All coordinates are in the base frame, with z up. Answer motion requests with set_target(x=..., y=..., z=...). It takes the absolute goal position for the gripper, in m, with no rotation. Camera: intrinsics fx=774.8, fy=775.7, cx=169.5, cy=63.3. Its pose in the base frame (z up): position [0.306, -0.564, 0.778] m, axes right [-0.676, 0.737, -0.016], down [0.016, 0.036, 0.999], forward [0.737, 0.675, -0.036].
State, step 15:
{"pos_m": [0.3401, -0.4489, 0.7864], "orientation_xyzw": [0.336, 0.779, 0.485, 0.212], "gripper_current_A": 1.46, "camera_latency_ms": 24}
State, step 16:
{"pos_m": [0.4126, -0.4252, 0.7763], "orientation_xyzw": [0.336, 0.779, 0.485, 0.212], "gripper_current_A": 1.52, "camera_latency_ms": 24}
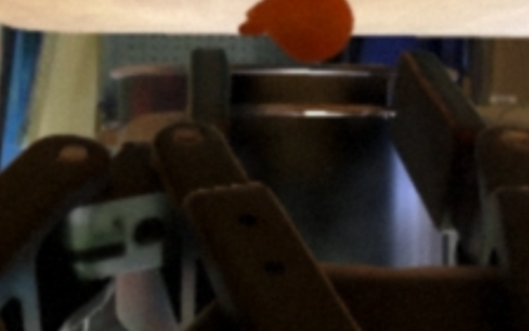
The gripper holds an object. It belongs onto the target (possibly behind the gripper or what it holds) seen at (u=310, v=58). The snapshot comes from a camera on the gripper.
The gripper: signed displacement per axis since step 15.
[0.0725, 0.0237, -0.0101]

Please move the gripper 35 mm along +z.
set_target(x=0.4126, y=-0.4252, z=0.8113)
